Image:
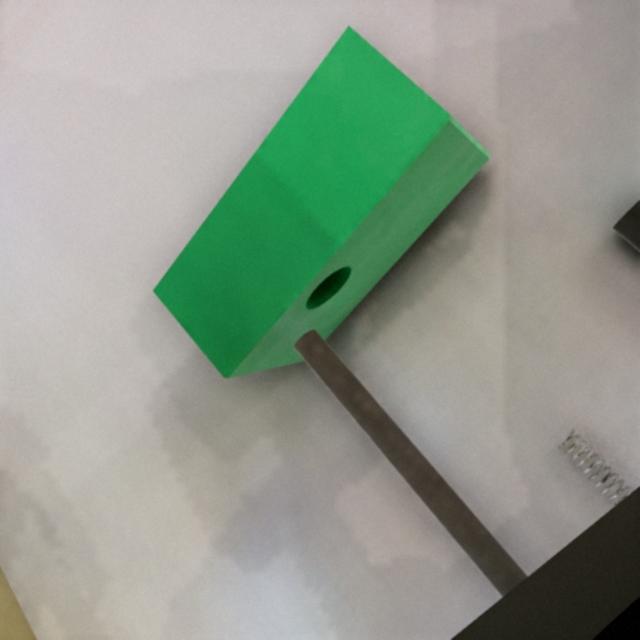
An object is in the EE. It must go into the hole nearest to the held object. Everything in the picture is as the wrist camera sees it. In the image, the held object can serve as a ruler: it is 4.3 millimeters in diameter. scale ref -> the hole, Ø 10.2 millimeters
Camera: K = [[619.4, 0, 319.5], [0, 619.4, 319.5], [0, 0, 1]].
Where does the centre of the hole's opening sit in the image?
(328, 288)
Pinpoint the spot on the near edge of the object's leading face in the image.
(301, 336)
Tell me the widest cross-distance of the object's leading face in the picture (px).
28 px
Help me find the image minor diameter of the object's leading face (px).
9 px
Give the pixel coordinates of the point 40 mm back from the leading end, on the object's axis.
(487, 554)
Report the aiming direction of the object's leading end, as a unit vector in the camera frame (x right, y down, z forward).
[-0.62, -0.71, 0.34]
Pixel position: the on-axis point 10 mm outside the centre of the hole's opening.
(368, 330)
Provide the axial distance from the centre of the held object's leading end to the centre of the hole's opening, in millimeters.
6 mm
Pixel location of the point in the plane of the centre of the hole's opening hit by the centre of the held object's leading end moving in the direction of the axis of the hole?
(280, 311)
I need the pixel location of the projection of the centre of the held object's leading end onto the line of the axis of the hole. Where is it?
(352, 313)
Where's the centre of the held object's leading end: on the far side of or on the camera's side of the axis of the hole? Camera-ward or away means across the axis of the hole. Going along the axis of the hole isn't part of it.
camera's side
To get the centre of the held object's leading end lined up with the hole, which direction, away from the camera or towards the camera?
away
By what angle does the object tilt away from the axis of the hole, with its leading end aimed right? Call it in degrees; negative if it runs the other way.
1
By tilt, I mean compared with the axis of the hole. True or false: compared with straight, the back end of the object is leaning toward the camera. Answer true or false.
true
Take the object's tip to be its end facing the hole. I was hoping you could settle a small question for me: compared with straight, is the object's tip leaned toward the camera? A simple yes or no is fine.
No
